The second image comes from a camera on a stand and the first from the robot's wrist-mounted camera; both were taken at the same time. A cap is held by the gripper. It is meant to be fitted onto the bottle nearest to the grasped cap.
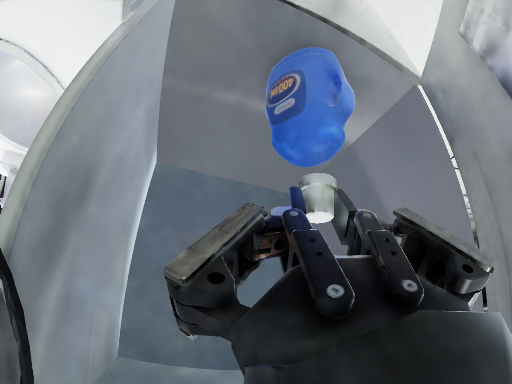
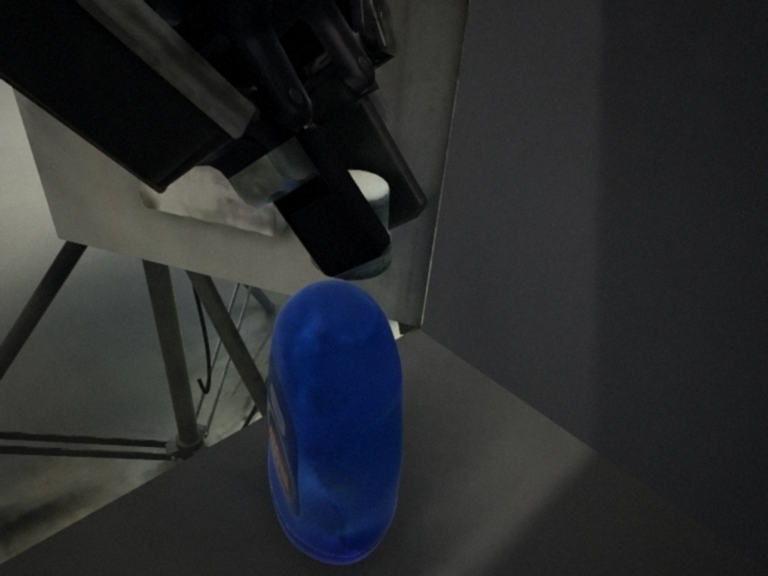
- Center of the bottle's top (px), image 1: [312, 160]
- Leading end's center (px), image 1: [317, 182]
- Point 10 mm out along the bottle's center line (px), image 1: [313, 173]
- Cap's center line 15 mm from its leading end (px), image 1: [317, 203]
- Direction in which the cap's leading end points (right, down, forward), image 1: [0.07, -0.89, 0.45]
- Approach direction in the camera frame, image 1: [0.06, -0.88, 0.47]
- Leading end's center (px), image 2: [350, 256]
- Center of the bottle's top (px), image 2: [336, 295]
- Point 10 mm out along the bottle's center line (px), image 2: [337, 270]
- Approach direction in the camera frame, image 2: [-0.08, 0.80, 0.59]
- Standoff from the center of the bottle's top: 15 mm
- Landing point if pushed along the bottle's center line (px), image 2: [348, 294]
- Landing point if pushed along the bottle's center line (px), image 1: [315, 163]

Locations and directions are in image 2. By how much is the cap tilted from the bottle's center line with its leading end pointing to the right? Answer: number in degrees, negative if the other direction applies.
-0.5

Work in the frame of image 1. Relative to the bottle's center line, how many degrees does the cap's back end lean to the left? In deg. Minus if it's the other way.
1.0
